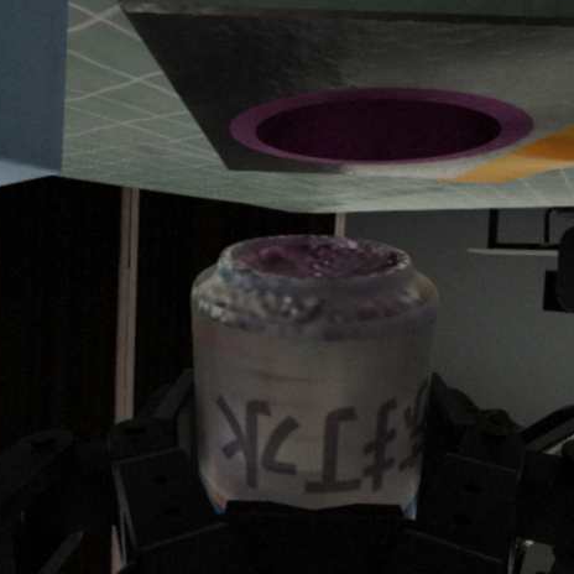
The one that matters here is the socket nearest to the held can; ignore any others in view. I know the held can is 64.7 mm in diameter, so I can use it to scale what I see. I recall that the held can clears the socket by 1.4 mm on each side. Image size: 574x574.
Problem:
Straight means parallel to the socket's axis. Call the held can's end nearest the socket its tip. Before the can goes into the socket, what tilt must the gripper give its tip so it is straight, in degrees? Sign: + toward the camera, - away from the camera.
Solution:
-14°
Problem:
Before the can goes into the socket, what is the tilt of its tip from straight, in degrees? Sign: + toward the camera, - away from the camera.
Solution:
+14°
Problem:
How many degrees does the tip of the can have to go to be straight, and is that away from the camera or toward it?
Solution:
14°, away from the camera
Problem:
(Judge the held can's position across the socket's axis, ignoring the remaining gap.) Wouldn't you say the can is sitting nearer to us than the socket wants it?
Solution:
Yes
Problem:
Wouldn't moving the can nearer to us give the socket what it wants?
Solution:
No
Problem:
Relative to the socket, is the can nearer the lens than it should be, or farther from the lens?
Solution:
Nearer
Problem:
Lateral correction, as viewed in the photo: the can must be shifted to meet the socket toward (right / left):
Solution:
Right
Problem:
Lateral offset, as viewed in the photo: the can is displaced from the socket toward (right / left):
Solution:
Left
